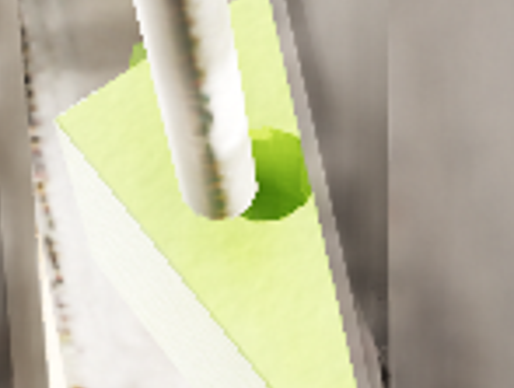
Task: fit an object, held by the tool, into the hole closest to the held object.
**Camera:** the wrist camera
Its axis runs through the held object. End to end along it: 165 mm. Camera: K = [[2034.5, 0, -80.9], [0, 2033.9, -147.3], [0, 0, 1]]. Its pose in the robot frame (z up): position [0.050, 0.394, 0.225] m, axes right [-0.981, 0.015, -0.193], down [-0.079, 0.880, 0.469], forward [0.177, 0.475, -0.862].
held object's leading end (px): (218, 185)

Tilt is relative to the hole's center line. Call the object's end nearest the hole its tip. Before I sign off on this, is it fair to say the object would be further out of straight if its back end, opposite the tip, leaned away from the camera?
No

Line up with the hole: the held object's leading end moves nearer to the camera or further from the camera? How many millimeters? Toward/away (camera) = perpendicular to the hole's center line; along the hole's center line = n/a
further, 5 mm

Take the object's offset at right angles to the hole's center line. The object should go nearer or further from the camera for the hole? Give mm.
Further, 5 mm.
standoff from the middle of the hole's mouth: 8 mm
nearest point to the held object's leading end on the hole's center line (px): (256, 130)

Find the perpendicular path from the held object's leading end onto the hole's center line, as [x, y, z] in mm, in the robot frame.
[-3.0, -2.8, -5.2]

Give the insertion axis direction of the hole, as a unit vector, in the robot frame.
[-0.10, 0.90, -0.43]
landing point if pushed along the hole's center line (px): (225, 227)
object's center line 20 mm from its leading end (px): (200, 94)

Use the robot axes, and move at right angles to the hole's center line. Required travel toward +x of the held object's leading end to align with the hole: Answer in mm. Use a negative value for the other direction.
-3
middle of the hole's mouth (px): (262, 173)

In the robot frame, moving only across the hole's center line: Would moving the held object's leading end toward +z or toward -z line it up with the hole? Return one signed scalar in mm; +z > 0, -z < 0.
-5
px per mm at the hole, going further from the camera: 9.3
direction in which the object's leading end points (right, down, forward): [0.20, 0.52, 0.83]
